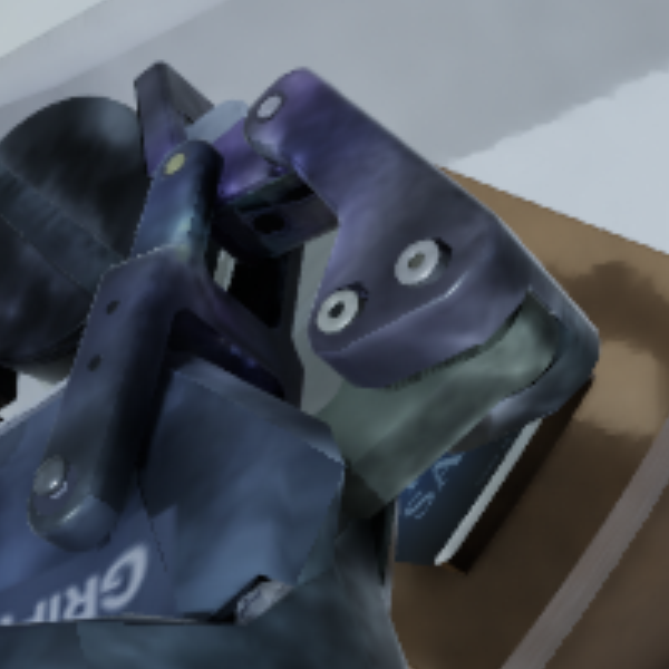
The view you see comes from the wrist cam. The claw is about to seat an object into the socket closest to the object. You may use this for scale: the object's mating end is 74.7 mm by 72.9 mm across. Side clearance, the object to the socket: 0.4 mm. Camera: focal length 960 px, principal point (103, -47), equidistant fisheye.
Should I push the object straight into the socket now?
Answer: Not yet. Swing the object's back end 3° to the right and 3° toward the top of the picture, pivoting on its leading end. Move the object 3.5 mm to the right and 2.5 mm toward the bottom of the picture. Then guide it straight in.
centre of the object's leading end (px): (422, 413)
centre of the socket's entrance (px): (440, 421)
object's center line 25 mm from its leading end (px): (388, 397)
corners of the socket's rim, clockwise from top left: (416, 280), (600, 370), (462, 580), (291, 459)
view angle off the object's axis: 27°
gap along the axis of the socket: 5.8 mm
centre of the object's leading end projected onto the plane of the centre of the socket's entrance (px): (428, 418)
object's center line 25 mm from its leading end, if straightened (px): (391, 391)
